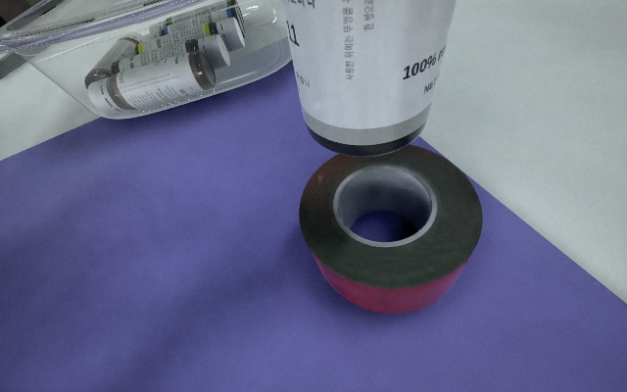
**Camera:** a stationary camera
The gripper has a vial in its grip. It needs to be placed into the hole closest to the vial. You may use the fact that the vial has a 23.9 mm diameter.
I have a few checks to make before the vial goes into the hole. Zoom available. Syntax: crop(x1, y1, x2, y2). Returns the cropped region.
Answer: crop(180, 0, 570, 390)
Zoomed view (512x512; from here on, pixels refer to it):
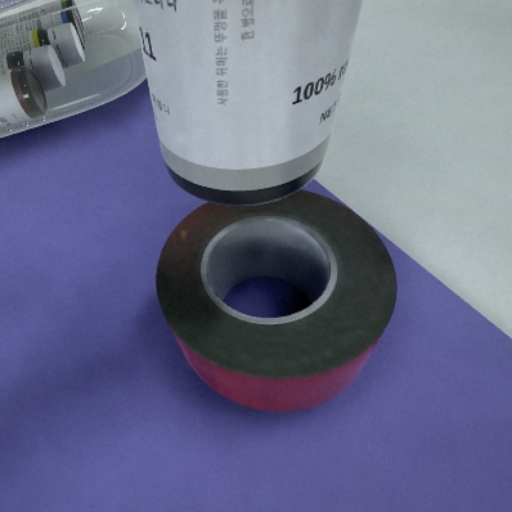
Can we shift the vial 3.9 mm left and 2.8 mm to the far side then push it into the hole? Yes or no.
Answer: No. That move goes the wrong way. Tilt the vial's top 3° left and 2° to the near side, pivoting on its lower end. Move the vial 3.9 mm right and 2.8 mm to the far side. Then slide it straight in.
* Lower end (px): [241, 157]
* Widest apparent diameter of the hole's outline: 121 px
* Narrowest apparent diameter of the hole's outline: 97 px
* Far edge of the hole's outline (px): [264, 219]
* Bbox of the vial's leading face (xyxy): [166, 115, 323, 211]
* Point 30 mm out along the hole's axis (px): [267, 157]
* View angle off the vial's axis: 54°
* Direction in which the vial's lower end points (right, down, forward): [0.13, 0.62, 0.77]
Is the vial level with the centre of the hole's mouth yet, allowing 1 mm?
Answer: No
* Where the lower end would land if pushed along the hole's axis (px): [248, 274]
